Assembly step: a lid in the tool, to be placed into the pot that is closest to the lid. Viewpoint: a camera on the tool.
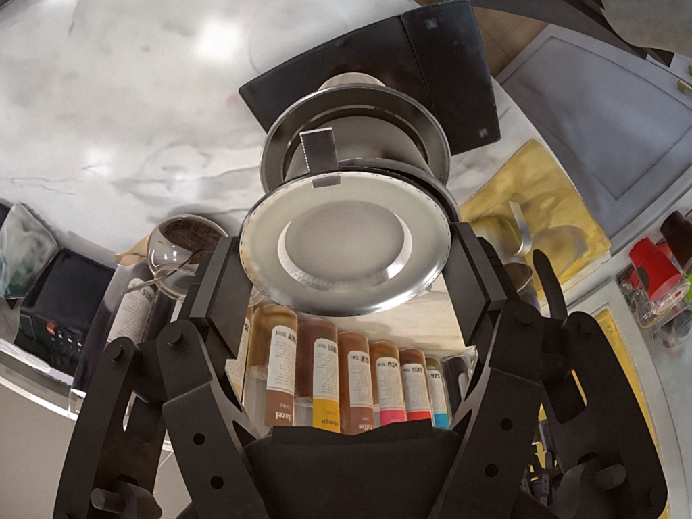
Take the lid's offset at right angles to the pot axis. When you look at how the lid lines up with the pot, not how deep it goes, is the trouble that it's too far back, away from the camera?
No

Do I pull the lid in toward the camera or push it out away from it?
Push it out away from the camera, 5.9 mm.

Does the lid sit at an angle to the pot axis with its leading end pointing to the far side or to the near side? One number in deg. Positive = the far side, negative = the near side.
-0.6

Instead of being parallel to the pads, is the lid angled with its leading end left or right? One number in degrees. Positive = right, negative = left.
-0.4

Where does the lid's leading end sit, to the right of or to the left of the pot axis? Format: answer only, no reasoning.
left

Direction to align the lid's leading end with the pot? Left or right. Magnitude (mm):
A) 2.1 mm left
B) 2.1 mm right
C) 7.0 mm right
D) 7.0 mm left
C

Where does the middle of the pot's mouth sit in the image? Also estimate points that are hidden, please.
(364, 249)

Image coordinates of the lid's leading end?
(344, 241)

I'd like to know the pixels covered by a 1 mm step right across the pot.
2.7

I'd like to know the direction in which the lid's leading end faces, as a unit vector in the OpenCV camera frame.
[-0.04, -0.76, 0.65]

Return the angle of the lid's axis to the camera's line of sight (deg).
45.8°

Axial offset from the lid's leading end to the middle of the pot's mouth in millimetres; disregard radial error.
1.0 mm

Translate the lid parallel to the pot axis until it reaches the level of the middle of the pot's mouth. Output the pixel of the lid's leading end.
(344, 239)
